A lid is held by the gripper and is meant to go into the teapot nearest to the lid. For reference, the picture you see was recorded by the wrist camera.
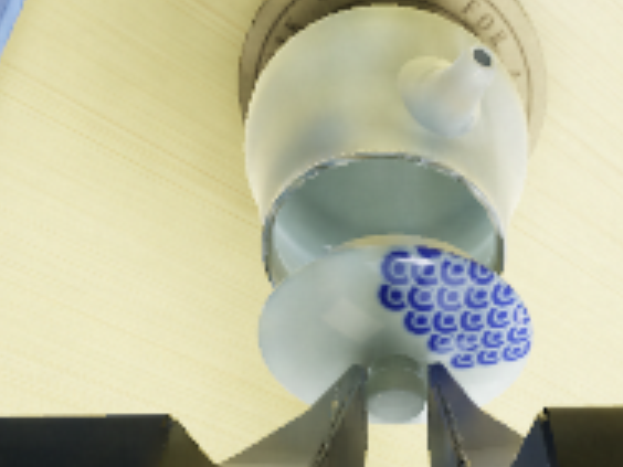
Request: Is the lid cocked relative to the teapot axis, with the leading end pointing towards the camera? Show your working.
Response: If it were straight, the lid would be seen about 43° from end-on
It's seen about 48° from end-on
Its back end leans 48 - 43 = 5° away from the camera, so its leading end points towards the camera
So: Yes
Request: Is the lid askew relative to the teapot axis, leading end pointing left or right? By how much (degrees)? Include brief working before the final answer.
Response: Leading end at [396, 312]
20 mm back along its center line: [395, 378]
If it were straight, that would be at [395, 373]
The difference has a component of 0.3 px left
At about 4.49 px/mm, that's 0.3 / 4.49 = 0.1 mm
Its back end leans asin(0.1 / 20) = 0° that way
So: 0°
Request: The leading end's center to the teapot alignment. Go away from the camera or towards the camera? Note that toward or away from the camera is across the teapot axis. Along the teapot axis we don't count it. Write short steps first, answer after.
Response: Leading end at [396, 312], teapot at [384, 260]
Gap along the axis ≈ 15.4 mm
Pushed straight in, it lands at [396, 271]
Its miss has a component of 10.4 px away from the camera
Scale that way ≈ 3.04 px/mm
Offset = 10.4 / 3.04 = 3.4 mm
So: Towards
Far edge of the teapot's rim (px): [383, 341]
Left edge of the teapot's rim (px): [268, 258]
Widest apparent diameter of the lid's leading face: 213 px
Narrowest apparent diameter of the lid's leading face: 145 px
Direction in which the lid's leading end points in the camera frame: [-0.01, -0.75, 0.66]
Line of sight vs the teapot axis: 39°
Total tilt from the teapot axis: 5°
